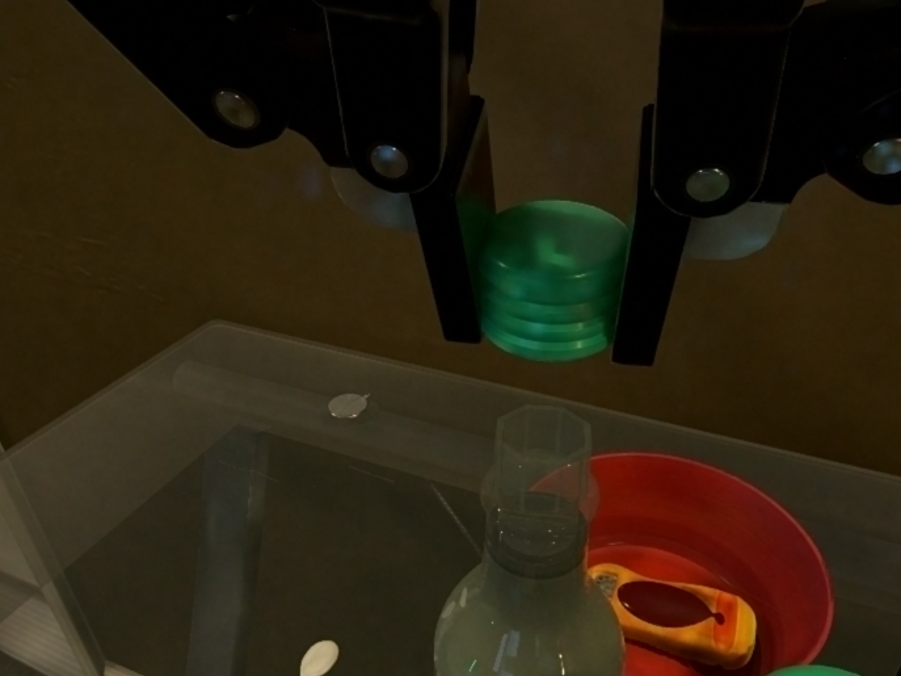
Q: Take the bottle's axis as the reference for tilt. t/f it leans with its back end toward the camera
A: true
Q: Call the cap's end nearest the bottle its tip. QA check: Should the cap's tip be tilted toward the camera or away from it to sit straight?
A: The tip should be tilted 8.4° toward the camera.
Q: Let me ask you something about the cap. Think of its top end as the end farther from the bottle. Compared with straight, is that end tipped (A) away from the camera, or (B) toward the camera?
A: B
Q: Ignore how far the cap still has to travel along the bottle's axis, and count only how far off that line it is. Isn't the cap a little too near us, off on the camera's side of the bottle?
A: Yes
